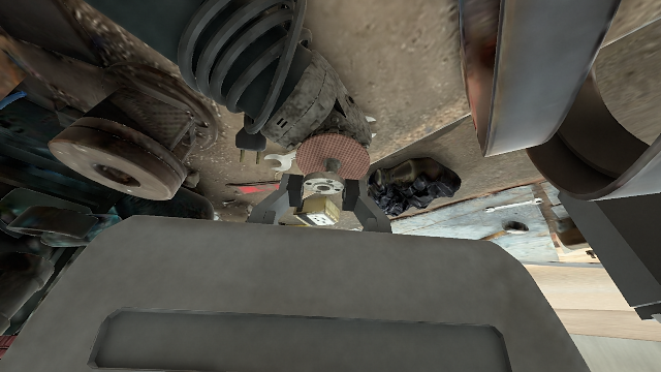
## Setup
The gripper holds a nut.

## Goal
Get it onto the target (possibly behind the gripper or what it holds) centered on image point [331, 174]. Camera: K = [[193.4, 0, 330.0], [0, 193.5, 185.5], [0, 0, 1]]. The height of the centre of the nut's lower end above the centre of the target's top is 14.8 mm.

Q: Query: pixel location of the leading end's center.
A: x=324, y=180
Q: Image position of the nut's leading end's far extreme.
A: x=323, y=188
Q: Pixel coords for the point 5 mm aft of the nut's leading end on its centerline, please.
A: x=323, y=186
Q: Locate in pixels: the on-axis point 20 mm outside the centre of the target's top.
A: x=328, y=194
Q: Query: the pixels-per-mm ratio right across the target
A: 1.2
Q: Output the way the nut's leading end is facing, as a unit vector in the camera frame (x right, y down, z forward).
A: [0.06, -0.92, 0.39]
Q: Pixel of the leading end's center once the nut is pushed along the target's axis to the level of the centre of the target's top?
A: x=326, y=165
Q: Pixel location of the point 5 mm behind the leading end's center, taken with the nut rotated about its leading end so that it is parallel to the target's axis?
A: x=323, y=186
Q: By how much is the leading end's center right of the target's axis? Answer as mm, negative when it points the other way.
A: -4.8
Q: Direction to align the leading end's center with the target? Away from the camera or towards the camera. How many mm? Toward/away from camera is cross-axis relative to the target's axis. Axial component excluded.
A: Away, 9.8 mm
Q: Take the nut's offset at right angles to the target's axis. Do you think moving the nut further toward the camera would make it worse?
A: Yes
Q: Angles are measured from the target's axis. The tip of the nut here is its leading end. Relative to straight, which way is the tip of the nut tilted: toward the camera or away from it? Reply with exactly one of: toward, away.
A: toward
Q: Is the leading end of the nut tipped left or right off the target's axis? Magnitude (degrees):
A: Left, 3°
